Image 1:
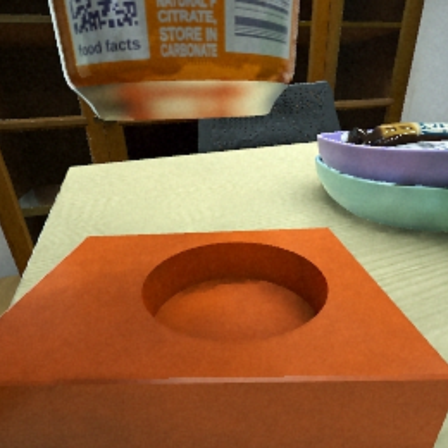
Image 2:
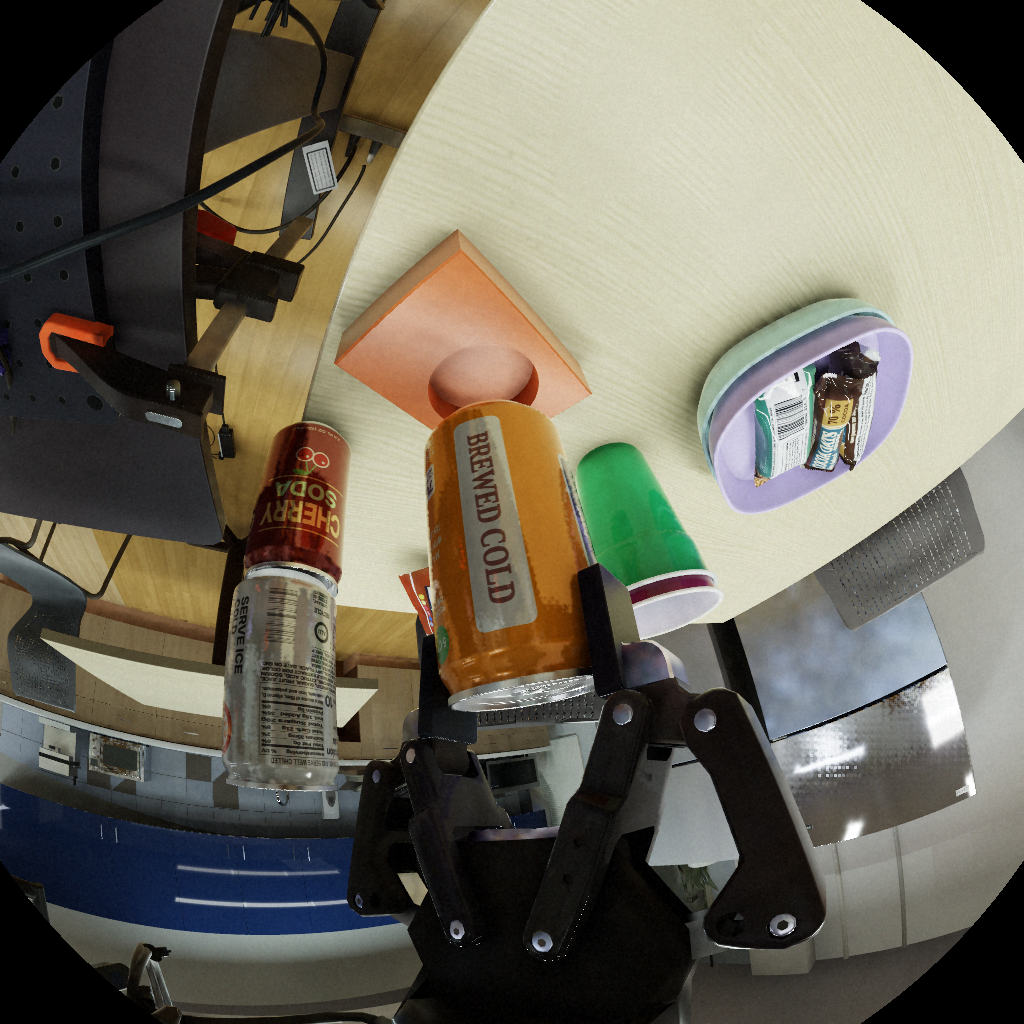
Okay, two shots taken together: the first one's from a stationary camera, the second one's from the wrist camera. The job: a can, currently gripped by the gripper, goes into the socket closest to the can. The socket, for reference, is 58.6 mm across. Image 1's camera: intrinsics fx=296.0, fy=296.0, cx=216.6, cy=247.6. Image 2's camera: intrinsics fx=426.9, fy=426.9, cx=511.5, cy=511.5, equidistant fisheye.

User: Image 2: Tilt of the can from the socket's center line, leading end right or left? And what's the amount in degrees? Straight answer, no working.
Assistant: 1° left

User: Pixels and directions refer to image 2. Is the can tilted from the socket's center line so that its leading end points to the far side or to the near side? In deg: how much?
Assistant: 1° to the near side

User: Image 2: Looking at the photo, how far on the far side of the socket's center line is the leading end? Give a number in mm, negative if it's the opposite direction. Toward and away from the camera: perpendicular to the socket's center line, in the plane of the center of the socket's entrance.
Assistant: -13.6

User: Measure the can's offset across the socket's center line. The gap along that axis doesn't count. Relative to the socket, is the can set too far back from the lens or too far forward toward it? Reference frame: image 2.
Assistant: Too far forward toward the lens, 13.6 mm.

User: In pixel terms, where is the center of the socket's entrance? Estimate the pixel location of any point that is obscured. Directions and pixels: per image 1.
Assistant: (233, 278)

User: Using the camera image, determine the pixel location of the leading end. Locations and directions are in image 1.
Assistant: (185, 116)

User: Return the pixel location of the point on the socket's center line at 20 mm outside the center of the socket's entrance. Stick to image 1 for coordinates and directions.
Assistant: (231, 220)

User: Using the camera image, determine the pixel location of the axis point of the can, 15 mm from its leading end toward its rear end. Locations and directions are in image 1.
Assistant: (181, 53)

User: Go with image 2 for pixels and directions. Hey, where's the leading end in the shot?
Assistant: (489, 438)

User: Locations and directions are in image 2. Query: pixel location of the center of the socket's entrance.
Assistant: (483, 389)

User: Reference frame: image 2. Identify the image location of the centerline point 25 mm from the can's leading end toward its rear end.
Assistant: (498, 485)

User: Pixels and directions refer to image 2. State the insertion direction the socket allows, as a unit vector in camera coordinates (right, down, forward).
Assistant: [-0.15, -0.82, 0.55]

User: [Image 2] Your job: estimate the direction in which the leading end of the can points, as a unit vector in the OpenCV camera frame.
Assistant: [-0.16, -0.84, 0.53]

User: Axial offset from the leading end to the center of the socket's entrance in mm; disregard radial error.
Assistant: 48.8 mm

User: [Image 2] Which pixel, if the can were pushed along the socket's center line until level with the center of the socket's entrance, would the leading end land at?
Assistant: (479, 370)

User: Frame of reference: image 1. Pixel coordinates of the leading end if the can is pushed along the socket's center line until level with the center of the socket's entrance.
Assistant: (198, 269)

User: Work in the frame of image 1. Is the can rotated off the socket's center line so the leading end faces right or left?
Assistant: Left

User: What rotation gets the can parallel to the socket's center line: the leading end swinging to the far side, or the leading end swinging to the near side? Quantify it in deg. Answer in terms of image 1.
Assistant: 0°

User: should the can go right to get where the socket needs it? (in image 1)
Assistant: yes

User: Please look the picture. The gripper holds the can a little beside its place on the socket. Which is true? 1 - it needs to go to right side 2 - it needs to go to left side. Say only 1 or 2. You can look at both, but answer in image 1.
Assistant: 1
